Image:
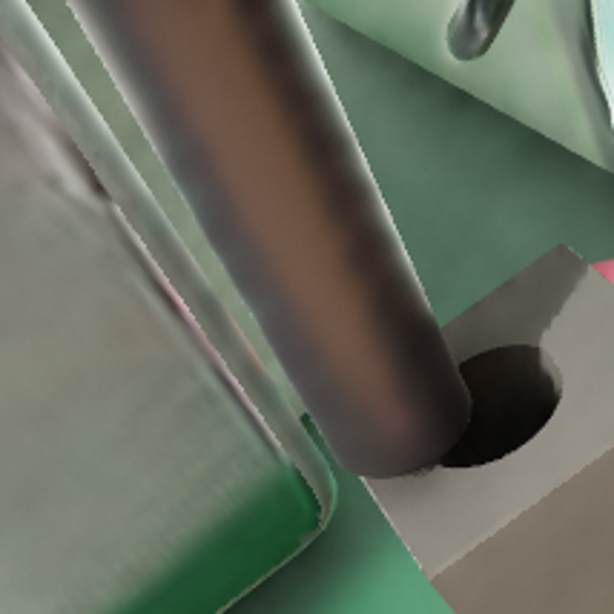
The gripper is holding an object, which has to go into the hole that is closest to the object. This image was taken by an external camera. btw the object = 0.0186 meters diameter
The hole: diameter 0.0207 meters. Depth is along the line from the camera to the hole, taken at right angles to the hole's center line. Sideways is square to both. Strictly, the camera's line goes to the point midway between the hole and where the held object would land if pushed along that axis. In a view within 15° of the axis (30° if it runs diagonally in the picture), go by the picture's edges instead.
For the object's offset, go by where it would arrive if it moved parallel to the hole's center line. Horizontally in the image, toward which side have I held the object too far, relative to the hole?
The left.
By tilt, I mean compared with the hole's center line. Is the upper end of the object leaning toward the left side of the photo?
No
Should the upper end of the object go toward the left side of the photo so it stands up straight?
Yes
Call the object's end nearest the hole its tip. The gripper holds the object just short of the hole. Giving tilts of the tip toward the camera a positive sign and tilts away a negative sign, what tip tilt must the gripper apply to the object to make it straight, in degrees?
-2°
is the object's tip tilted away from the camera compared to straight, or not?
no
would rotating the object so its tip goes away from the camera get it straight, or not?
yes
